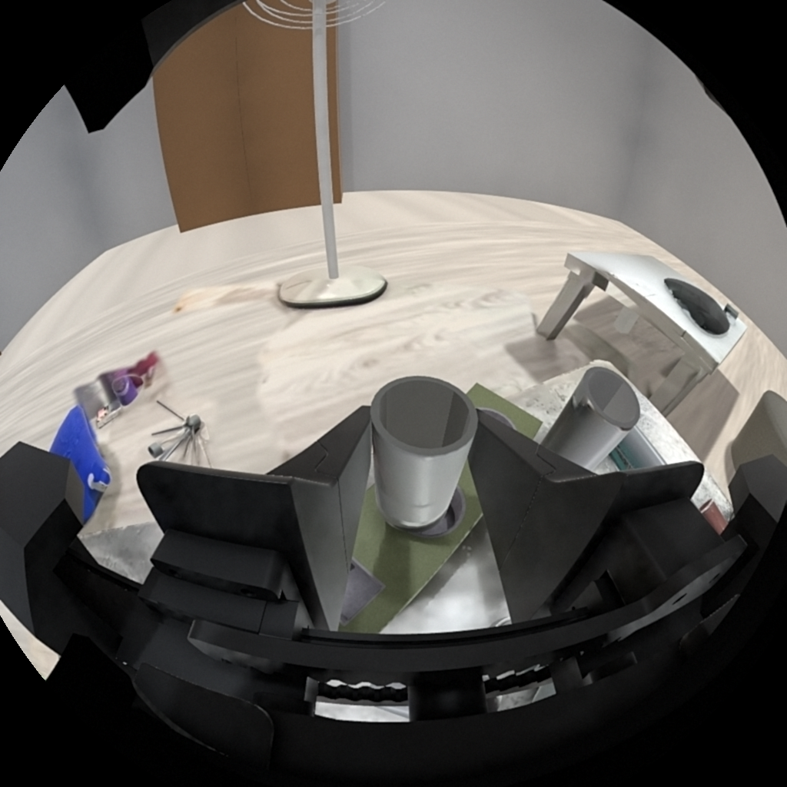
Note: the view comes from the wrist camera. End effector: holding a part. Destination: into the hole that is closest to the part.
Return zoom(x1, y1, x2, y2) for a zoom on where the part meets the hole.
zoom(320, 360, 530, 570)
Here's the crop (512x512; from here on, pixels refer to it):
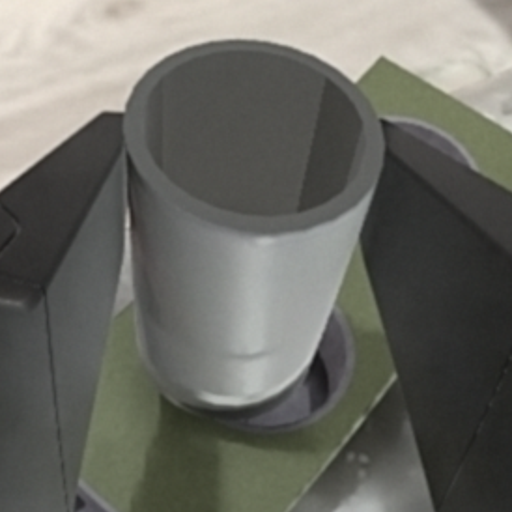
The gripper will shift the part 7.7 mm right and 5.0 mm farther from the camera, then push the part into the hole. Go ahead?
Not yet. Swing the part's top 2° closer to the camera, pivoting on its lower end. Then make that move, and guide it straight in.
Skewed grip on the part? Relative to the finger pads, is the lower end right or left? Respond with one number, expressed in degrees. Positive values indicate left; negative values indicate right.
-2
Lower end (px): (224, 341)
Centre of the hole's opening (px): (262, 346)
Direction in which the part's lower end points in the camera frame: [-0.02, 0.71, 0.70]
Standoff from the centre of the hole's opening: 10.4 mm
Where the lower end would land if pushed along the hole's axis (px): (221, 360)
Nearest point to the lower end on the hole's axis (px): (267, 325)
